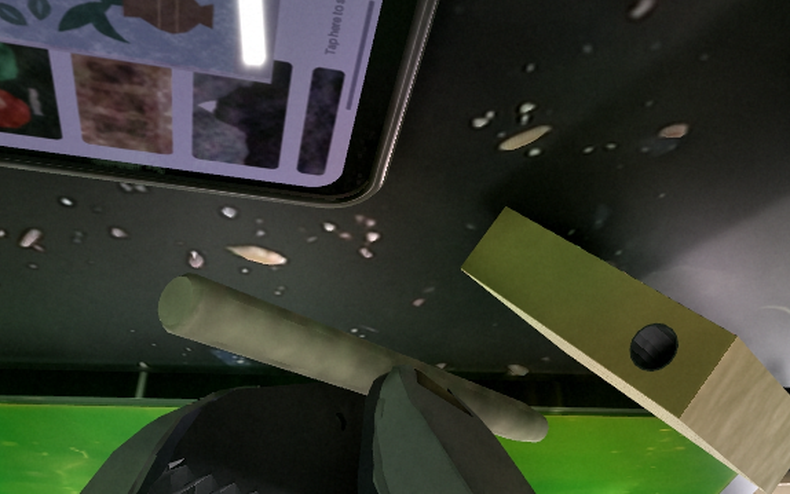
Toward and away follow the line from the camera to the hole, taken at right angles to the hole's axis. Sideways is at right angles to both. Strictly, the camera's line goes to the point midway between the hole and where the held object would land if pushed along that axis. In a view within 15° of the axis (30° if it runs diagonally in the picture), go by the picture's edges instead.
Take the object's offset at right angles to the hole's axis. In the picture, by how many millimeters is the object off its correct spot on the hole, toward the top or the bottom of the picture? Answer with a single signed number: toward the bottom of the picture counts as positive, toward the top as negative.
+21.7 mm
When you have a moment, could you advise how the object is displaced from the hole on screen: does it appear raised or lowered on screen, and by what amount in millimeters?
Lowered, 21.7 mm
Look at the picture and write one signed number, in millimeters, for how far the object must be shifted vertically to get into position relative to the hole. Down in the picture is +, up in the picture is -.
-21.7 mm
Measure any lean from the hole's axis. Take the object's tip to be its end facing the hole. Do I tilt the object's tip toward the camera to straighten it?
Yes.
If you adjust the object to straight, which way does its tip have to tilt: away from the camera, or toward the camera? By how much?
Toward the camera, 7 degrees
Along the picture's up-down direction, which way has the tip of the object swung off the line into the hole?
Upward
